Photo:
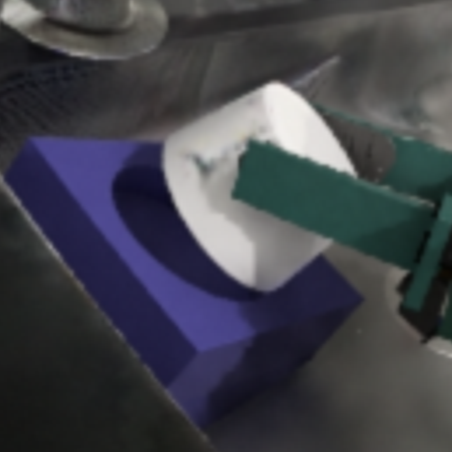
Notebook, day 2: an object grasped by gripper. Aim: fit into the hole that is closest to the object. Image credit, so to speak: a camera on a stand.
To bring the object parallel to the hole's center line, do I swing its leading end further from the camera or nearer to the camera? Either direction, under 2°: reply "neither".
neither
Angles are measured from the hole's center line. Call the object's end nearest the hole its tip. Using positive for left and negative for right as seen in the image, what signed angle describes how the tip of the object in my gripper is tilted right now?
16°
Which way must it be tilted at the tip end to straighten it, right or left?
right
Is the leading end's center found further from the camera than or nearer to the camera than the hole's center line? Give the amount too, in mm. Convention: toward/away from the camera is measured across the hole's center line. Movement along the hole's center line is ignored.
Hard to tell from this view: probably between 3 mm nearer and 12 mm further. A closer look or another angle would help.
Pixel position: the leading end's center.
(225, 210)
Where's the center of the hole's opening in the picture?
(194, 230)
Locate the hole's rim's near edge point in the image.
(164, 267)
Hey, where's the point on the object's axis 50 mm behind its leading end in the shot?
(316, 149)
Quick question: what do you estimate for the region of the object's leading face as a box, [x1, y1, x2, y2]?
[162, 131, 284, 291]
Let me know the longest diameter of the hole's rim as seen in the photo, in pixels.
193 px
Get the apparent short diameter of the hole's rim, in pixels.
85 px
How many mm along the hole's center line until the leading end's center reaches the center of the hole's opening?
16 mm
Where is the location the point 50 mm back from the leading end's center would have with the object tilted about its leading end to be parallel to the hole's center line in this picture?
(293, 124)
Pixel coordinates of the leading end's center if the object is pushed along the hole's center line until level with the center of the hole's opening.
(205, 236)
